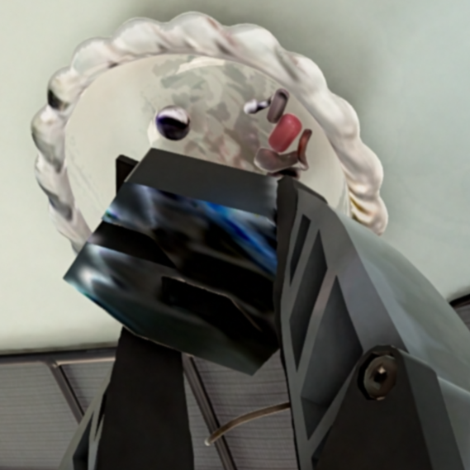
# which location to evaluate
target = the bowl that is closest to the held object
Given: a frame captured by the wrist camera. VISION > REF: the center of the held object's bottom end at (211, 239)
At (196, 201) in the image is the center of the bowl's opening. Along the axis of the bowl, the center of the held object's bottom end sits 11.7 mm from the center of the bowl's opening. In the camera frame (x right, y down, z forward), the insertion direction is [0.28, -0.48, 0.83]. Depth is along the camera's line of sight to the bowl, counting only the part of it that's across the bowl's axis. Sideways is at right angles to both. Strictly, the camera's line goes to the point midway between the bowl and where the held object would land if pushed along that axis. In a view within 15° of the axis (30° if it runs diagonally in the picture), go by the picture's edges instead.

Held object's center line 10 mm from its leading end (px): (198, 263)
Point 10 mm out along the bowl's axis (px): (182, 222)
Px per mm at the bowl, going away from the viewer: 3.3
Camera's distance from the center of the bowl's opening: 17.0 cm
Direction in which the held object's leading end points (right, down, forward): [0.27, -0.49, 0.83]
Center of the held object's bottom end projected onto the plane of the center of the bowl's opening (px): (226, 214)
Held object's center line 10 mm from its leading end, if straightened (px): (198, 263)
